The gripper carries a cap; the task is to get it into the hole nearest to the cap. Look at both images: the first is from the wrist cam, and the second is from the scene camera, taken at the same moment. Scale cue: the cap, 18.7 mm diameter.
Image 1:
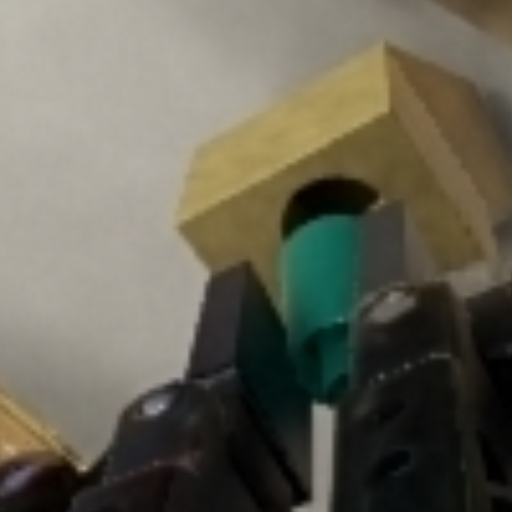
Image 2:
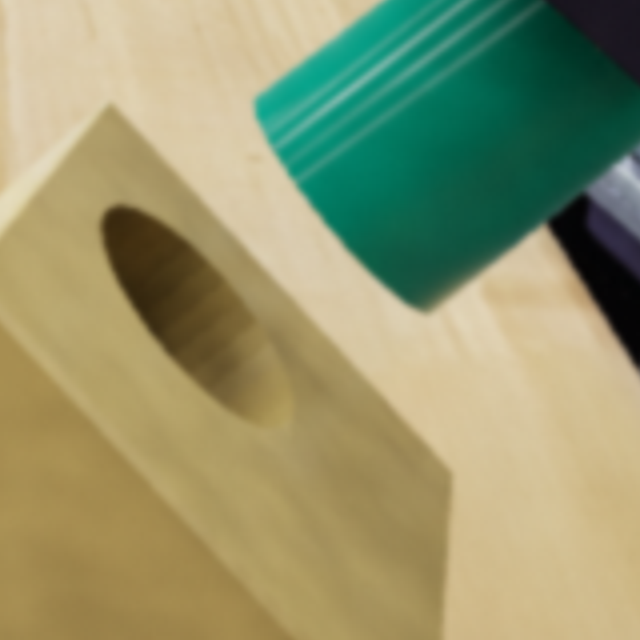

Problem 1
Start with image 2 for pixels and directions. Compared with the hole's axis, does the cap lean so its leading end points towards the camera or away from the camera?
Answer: Towards
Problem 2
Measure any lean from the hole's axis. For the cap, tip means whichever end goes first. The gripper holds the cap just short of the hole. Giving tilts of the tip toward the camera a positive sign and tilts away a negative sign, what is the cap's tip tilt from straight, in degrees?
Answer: +4°
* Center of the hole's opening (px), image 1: [336, 226]
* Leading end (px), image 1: [336, 265]
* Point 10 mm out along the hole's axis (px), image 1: [336, 254]
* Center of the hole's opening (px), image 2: [198, 314]
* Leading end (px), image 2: [343, 204]
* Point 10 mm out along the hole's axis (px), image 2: [305, 227]
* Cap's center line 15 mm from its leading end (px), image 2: [523, 63]
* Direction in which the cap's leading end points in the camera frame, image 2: [-0.72, 0.62, 0.32]
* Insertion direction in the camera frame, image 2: [-0.69, 0.62, 0.38]
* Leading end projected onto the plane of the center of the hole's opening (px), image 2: [202, 319]
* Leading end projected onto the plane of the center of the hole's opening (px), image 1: [337, 228]
